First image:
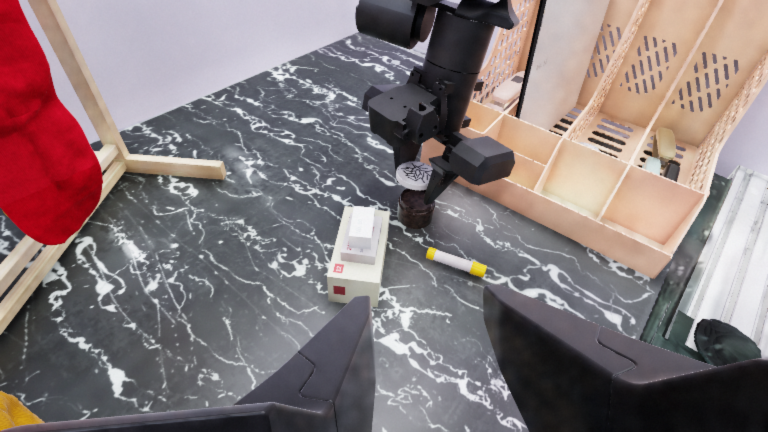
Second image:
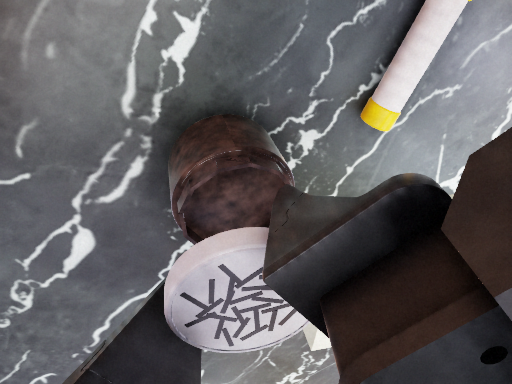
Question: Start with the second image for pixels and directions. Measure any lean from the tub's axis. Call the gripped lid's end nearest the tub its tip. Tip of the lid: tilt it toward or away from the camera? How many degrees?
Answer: Toward, 1.9°
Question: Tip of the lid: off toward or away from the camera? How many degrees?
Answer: Away, 1.9°
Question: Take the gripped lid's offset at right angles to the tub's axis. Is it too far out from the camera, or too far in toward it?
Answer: Too far out from the camera, 3.5 mm.
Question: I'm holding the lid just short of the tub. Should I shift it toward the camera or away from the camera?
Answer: I should shift it toward the camera.
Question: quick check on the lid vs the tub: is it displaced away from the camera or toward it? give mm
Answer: away from the camera, 3.5 mm
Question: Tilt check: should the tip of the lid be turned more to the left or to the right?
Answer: left
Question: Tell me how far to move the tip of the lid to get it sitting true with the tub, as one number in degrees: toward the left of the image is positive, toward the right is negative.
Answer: 4.3°
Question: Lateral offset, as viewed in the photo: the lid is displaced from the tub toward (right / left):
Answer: Left
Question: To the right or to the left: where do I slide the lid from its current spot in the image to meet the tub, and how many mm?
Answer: To the right, 5.3 mm
